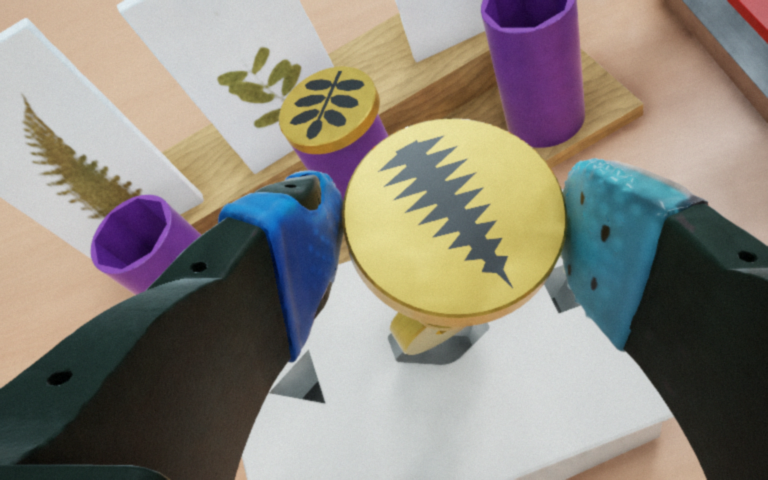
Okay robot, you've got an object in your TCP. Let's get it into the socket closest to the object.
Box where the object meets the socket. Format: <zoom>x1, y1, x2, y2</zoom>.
<zoom>300, 160, 540, 400</zoom>
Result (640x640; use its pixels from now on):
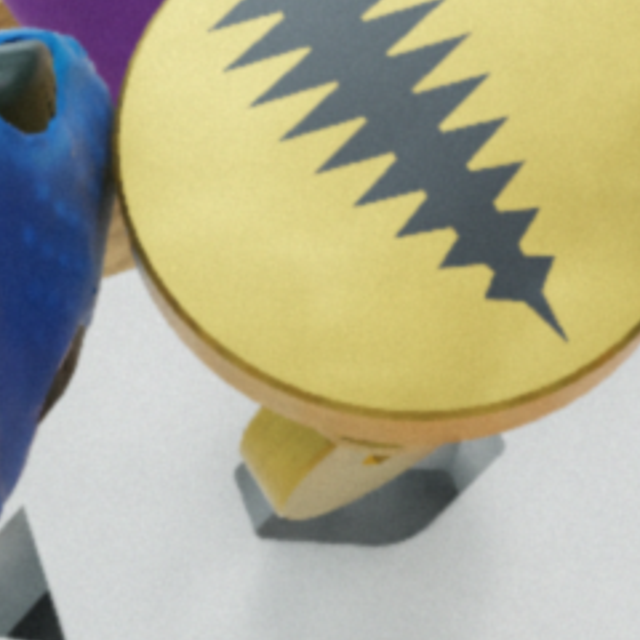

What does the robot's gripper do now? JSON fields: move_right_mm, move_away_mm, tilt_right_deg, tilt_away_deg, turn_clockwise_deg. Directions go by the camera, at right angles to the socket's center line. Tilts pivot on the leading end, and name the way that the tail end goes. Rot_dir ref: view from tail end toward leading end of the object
{"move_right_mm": 0.0, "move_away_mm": 0.0, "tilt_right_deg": 1, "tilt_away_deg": 0, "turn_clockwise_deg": 0}

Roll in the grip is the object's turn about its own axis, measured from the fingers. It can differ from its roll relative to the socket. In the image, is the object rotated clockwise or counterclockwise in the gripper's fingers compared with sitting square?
counterclockwise

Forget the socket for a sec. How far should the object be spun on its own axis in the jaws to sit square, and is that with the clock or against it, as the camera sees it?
31.1 degrees with the clock
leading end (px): [371, 448]
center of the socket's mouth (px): [369, 460]
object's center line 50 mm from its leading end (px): [393, 266]
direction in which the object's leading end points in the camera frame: [0.05, 0.42, 0.91]
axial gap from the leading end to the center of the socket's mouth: 4.1 mm
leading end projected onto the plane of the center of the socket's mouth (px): [370, 460]
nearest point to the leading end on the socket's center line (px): [371, 448]
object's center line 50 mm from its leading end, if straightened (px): [404, 264]
